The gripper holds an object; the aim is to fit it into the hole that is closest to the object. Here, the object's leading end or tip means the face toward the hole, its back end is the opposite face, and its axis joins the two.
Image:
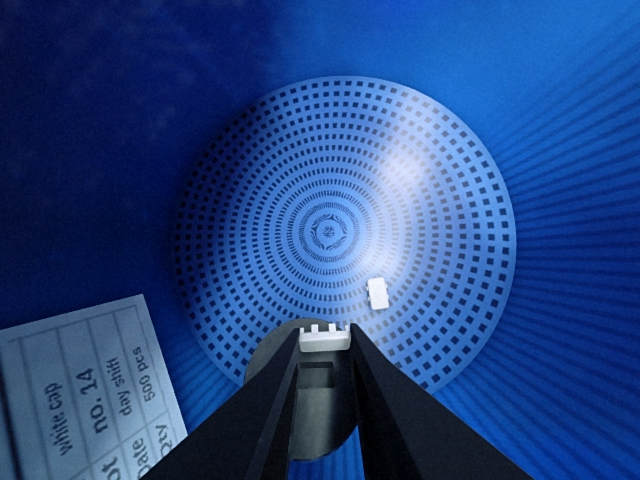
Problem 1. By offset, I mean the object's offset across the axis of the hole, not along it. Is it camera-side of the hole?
No.

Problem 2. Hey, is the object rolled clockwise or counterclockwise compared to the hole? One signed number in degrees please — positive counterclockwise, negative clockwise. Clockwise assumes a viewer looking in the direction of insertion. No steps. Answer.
1
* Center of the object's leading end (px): (324, 345)
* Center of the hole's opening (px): (305, 374)
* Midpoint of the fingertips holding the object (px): (325, 335)
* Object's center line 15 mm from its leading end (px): (324, 331)
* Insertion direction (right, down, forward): [0.01, 0.72, 0.69]
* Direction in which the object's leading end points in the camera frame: [0.01, 0.73, 0.68]
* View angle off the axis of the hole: 15°
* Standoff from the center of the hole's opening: 2.7 mm
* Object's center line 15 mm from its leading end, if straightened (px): (324, 332)
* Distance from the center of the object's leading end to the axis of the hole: 15.5 mm
